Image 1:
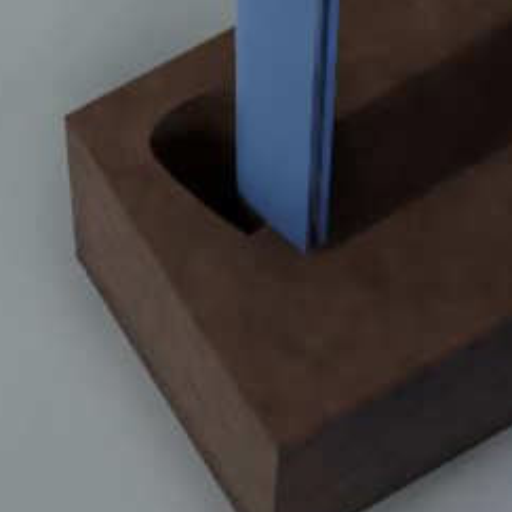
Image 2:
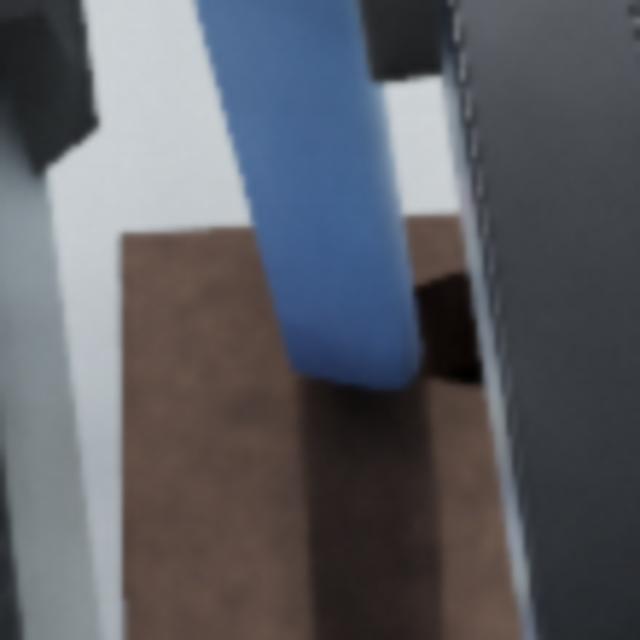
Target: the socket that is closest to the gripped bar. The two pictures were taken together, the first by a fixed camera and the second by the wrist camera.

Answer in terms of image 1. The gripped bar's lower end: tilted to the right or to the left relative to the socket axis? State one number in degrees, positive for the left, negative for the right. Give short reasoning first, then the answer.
Lower end at (285, 202)
30 mm back along its center line: (288, 83)
If it were straight, that would be at (294, 86)
The difference has a component of 5.6 px to the left
At about 9.76 px/mm, that's 5.6 / 9.76 = 0.6 mm
Its upper end leans asin(0.6 / 30) = 1° that way, so its lower end points to the right
Final answer: -1

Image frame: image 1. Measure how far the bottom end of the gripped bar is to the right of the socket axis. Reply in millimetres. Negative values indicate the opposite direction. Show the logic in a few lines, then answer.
Lower end at (285, 202), socket at (223, 163)
Gap along the axis ≈ 2.6 mm
Pushed straight in, it lands at (285, 211)
Its miss has a component of 63.6 px to the right
Scale that way ≈ 8.9 px/mm
Offset = 63.6 / 8.9 = 7.1 mm
Final answer: +7.1

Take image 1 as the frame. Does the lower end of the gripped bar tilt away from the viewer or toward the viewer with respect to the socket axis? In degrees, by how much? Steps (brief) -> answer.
If it were straight, the gripped bar would be seen about 23° from end-on
It's seen about 24° from end-on
Its upper end leans 24 - 23 = 1° away from the viewer, so its lower end points toward the viewer
Final answer: toward, 1°

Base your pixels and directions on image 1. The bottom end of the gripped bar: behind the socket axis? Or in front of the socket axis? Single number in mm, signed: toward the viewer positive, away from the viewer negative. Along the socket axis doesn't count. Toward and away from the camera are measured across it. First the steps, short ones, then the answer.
Image 1: lower end at (285, 202), socket at (223, 163)
Image 2: lower end at (356, 353), socket at (443, 329)
Let g be the gap along the axis, d the offset away from image 1's camera, and s the offset to the right in image 1
s ≈ 7.1 mm
In image 1 it looks -4.1 mm out along the axis: 0.41 g + 0.91 d - 0.02 s = -4.1
In image 2 it looks -0.9 mm out along the axis: 0.32 g - 0.61 d - 0.72 s = -0.9
Solving: g = 2.6 mm, d = -5.5 mm
Final answer: +5.5
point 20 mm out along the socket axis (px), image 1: (225, 87)
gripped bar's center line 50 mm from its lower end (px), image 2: (317, 160)
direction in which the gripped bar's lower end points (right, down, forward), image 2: [0.12, 0.35, 0.93]
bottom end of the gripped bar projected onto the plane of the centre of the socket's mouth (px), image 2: (358, 362)

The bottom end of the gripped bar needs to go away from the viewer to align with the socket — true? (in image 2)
yes

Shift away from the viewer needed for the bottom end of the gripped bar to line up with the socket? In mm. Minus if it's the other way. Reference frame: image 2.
+1.5
